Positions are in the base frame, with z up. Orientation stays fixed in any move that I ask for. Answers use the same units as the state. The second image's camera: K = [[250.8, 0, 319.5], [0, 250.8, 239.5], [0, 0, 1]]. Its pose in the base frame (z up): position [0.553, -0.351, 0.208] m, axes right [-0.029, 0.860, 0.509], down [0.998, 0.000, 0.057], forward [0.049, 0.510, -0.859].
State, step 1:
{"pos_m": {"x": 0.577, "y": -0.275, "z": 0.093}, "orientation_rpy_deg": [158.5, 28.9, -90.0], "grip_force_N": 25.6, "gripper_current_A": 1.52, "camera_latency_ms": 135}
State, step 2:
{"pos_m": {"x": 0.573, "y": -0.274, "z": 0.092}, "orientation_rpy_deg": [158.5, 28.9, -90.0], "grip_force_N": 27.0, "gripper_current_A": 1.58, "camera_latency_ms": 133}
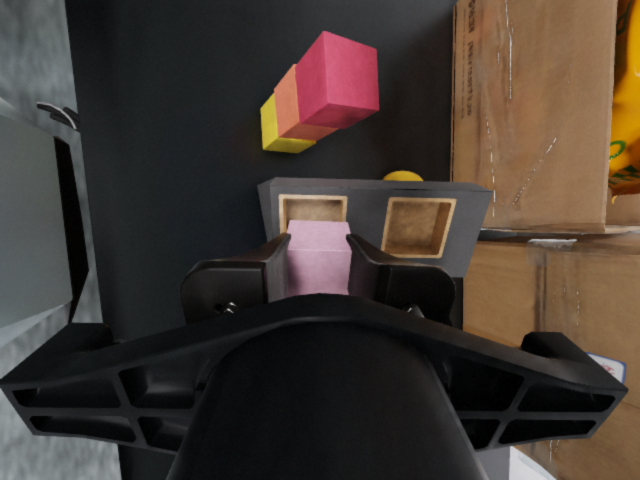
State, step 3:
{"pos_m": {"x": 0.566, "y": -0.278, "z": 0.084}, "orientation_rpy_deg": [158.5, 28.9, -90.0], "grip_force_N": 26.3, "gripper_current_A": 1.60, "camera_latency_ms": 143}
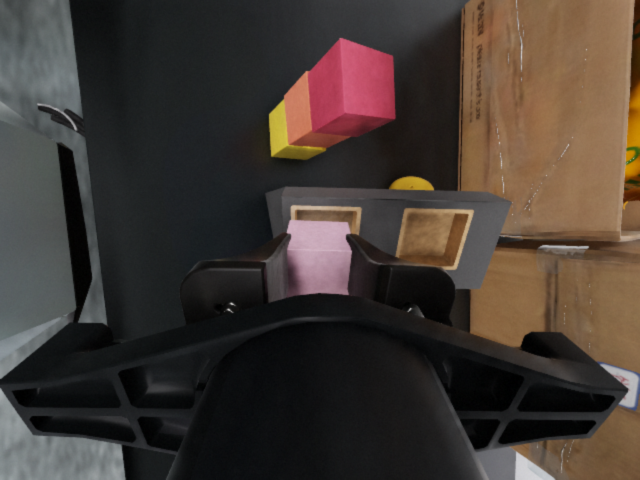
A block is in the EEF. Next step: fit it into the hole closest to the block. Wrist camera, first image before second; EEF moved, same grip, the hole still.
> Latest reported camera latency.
143 ms
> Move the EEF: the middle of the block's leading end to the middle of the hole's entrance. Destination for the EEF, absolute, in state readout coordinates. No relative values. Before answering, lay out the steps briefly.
Now at {"x": 0.566, "y": -0.278, "z": 0.084}
Move by {"x": -0.004, "y": 0.007, "z": -0.003}
x: 0.566 - 0.004 = 0.562
y: -0.278 + 0.007 = -0.271
z: 0.084 - 0.003 = 0.081
So: {"x": 0.562, "y": -0.271, "z": 0.081}
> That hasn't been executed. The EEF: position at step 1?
{"x": 0.577, "y": -0.275, "z": 0.093}
